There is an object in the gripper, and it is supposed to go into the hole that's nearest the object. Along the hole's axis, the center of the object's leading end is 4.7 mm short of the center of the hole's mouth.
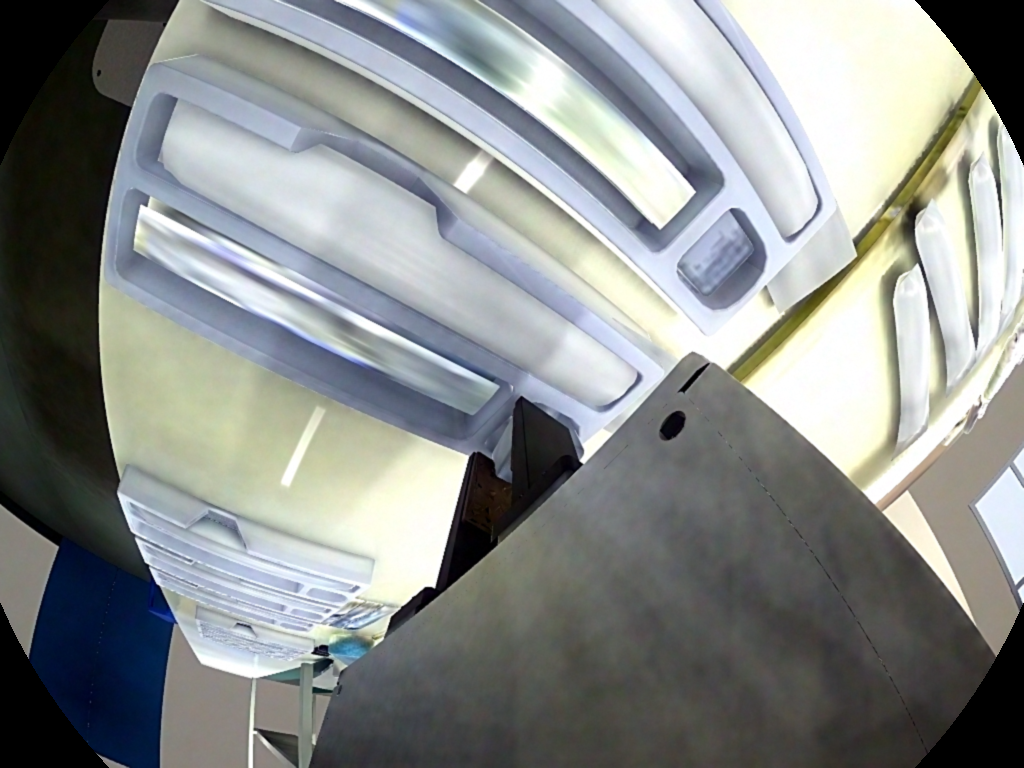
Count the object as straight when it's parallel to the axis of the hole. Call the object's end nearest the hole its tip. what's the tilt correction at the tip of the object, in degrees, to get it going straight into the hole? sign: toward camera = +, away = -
+11°

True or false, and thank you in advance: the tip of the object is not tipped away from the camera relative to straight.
False

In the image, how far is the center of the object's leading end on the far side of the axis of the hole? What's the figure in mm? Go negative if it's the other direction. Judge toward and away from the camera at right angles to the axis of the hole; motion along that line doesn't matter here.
-3

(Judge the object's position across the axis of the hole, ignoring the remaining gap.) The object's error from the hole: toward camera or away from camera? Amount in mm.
Toward camera, 3 mm.

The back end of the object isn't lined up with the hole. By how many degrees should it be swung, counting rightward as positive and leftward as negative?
-3°

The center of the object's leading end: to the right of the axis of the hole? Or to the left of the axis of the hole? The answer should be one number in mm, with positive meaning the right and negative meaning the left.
0

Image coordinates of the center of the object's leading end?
(533, 441)

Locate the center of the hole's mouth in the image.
(533, 437)

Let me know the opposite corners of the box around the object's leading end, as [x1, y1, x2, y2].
[490, 408, 576, 470]

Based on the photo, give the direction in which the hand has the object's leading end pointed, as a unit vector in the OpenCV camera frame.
[-0.14, -0.49, 0.86]

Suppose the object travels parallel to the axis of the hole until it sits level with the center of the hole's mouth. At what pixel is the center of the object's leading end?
(531, 434)
